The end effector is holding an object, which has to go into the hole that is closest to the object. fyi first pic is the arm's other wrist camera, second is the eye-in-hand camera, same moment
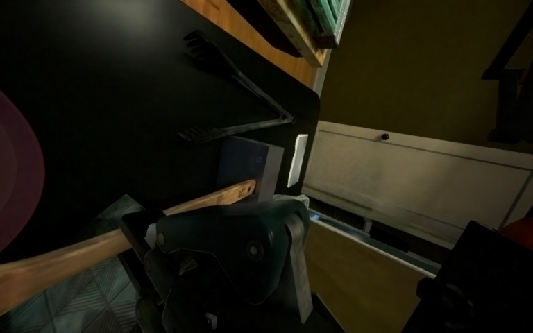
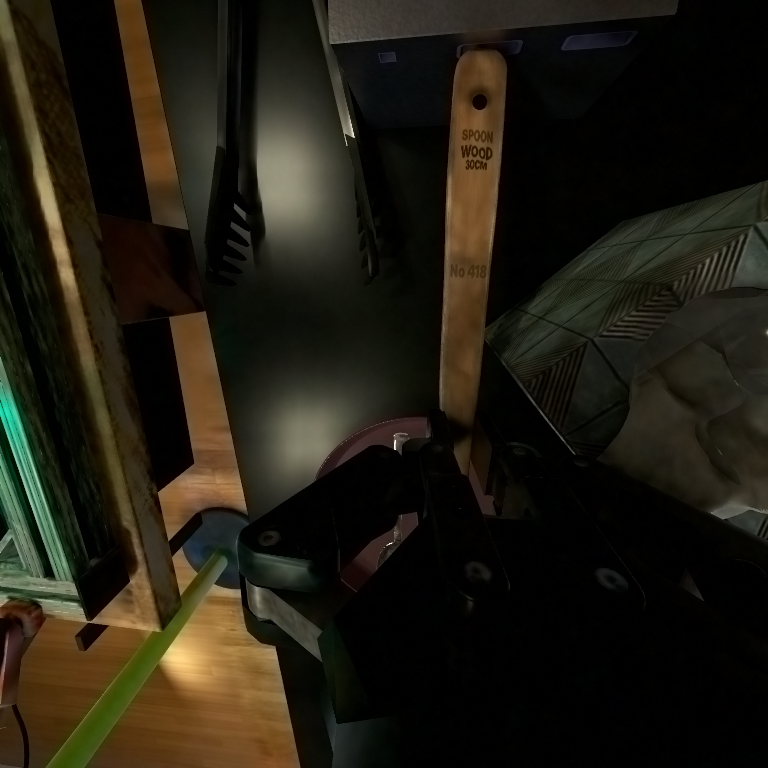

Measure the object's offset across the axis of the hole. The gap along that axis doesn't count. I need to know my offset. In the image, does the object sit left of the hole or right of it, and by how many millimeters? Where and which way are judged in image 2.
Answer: Left of it, 2.8 mm
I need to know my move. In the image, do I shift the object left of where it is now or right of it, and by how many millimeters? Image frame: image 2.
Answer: Right of it, 2.8 mm
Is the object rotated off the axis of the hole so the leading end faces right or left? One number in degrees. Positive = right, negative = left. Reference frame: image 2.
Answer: 0
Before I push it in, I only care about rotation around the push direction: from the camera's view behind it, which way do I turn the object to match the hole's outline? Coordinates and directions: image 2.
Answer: Counterclockwise
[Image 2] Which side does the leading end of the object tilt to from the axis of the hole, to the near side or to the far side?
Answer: far side
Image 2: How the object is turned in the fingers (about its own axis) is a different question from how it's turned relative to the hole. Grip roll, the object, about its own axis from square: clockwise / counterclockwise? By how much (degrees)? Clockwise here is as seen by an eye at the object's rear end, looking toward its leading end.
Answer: 0°
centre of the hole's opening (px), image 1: (253, 187)
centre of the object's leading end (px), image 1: (253, 185)
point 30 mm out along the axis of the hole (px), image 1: (239, 190)
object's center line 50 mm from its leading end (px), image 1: (235, 193)
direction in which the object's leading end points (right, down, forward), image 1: [0.36, -0.09, 0.93]
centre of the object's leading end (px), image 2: (481, 53)
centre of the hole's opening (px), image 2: (488, 49)
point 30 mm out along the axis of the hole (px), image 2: (482, 132)
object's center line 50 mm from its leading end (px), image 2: (473, 178)
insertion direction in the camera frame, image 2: [0.00, -0.96, -0.29]
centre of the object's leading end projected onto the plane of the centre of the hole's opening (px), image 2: (481, 50)
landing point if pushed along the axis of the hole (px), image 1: (253, 185)
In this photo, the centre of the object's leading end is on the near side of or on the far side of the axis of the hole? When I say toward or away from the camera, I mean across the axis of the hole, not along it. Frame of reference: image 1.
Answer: near side
